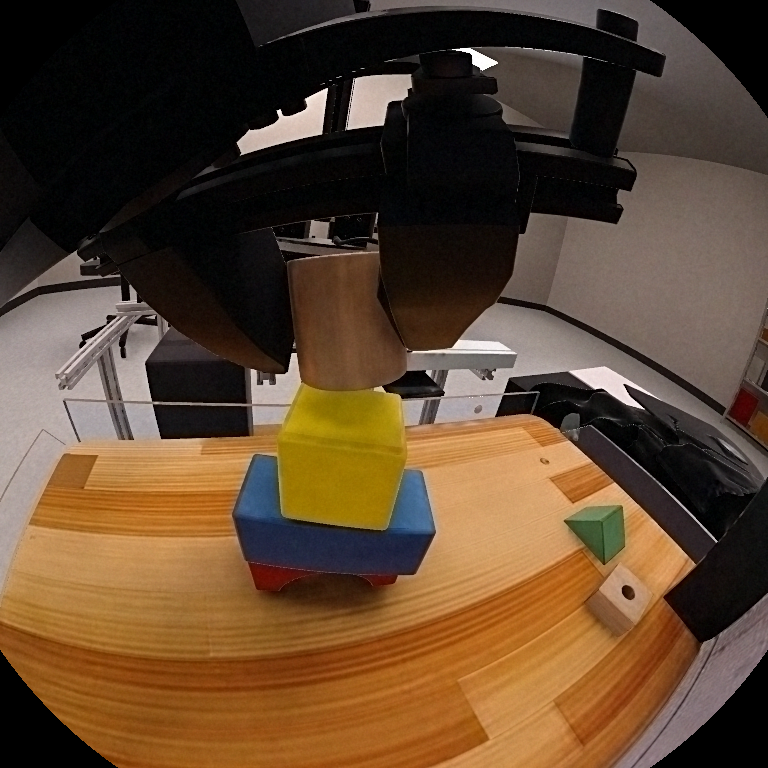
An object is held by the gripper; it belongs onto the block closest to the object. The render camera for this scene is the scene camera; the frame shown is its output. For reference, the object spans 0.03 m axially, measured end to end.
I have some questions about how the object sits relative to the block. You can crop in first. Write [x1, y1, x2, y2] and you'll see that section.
[180, 250, 510, 580]
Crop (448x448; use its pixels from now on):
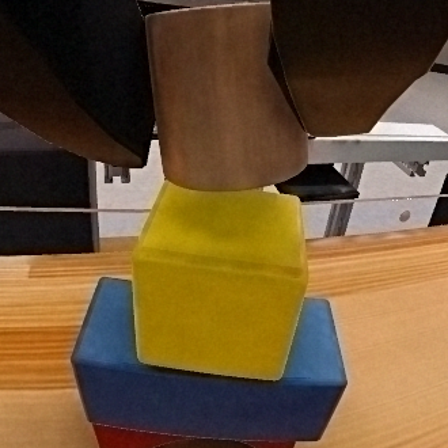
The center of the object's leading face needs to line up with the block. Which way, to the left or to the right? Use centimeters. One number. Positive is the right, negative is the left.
-0.03
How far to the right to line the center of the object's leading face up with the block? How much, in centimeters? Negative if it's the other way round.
-0.03
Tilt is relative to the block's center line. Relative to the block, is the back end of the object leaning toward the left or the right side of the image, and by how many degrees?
Toward the left side, 12 degrees
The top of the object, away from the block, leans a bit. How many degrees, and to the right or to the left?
12° to the left
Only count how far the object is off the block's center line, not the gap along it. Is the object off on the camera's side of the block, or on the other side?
the other side
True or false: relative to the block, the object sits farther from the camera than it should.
True
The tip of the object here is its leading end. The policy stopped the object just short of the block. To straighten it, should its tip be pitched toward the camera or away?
Its tip should be pitched away from the camera.
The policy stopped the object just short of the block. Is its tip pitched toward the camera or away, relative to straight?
Its tip is pitched toward the camera.
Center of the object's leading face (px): [235, 164]
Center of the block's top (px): [227, 218]
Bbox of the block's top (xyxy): [129, 174, 311, 277]
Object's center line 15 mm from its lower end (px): [229, 88]
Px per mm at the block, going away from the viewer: 2.9
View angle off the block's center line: 57 degrees
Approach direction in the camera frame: [-0.16, 0.88, 0.45]
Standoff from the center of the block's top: 0.81 cm
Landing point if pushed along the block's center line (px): [231, 200]
